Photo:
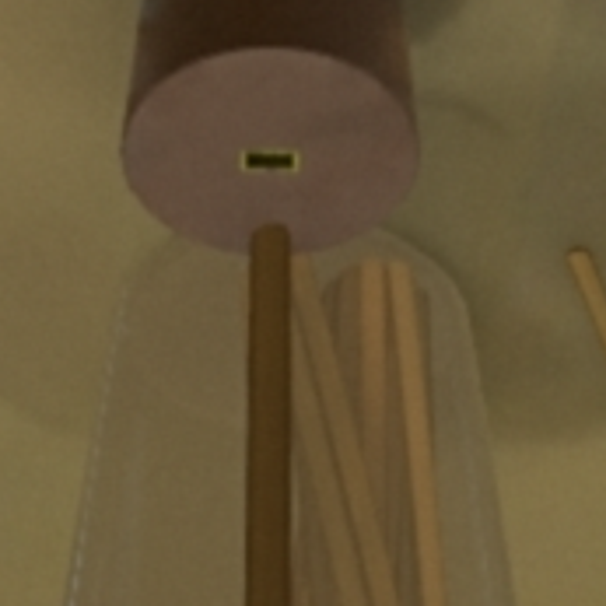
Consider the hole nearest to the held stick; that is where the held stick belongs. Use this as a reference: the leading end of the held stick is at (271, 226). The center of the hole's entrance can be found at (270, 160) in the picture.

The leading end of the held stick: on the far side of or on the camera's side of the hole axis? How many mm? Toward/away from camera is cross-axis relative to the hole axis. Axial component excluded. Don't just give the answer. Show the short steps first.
Leading end at (271, 226), hole at (270, 160)
Gap along the axis ≈ 17.3 mm
Pushed straight in, it lands at (272, 141)
Its miss has a component of 19.5 px towards the camera
Scale that way ≈ 5.25 px/mm
Offset = 19.5 / 5.25 = 3.7 mm
=> Camera's side, 3.7 mm
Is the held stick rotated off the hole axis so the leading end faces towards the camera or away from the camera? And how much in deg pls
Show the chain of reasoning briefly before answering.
If it were straight, the held stick would be seen about 44° from end-on
It's seen about 50° from end-on
Its back end leans 50 - 44 = 6° away from the camera, so its leading end points towards the camera
=> Towards, 6 degrees
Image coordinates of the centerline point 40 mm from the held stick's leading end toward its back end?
(269, 496)
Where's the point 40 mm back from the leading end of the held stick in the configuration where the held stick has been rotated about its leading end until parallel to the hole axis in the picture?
(268, 480)
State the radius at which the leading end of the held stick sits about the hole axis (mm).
3.7 mm
